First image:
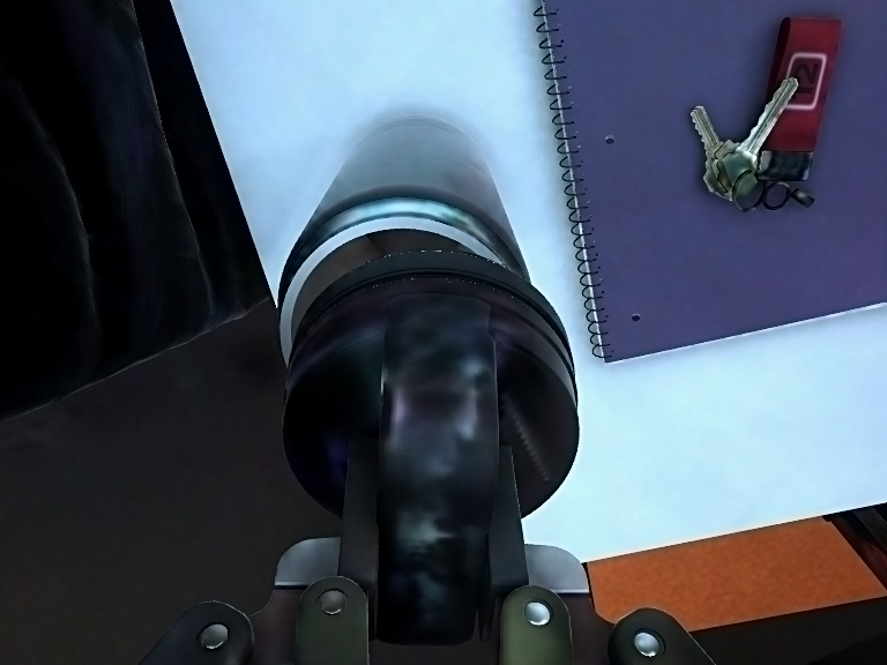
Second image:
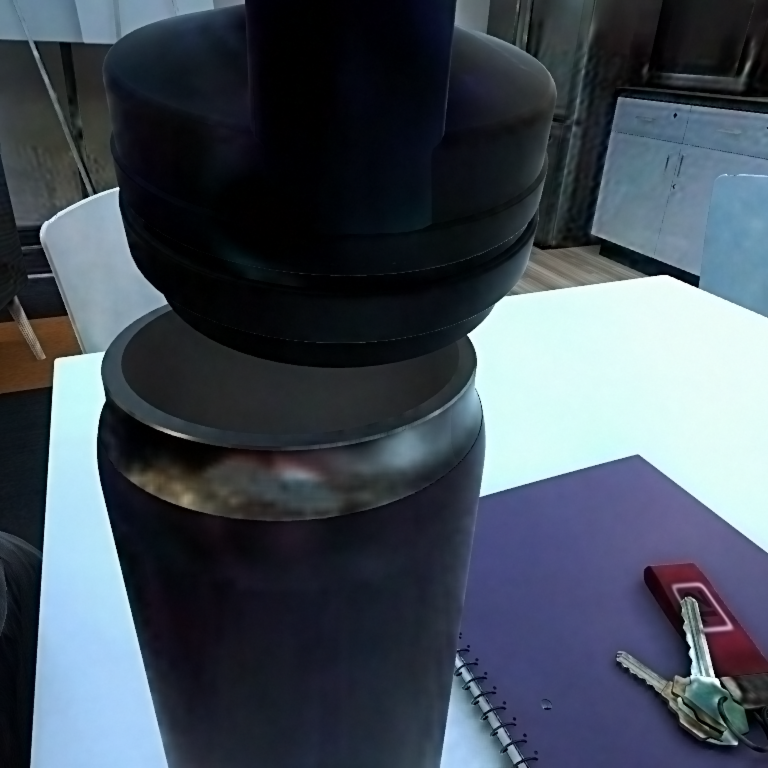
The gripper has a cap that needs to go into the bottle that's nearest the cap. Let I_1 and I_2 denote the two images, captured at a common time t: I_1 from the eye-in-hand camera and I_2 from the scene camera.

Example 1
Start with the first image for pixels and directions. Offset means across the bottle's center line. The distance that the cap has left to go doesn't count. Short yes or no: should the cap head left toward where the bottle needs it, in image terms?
Yes
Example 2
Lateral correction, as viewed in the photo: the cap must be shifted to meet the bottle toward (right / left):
Left
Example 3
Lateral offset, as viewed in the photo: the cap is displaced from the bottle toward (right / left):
Right
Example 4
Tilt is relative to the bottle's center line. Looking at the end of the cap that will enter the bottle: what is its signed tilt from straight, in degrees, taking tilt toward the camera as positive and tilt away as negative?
13°
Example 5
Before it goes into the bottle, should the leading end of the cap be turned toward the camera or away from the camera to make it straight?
away
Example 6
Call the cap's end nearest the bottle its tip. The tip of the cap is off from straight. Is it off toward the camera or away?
toward
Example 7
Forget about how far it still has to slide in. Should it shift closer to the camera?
No
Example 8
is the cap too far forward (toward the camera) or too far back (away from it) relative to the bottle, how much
too far forward, 3.3 mm
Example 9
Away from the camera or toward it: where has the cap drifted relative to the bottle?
Toward it
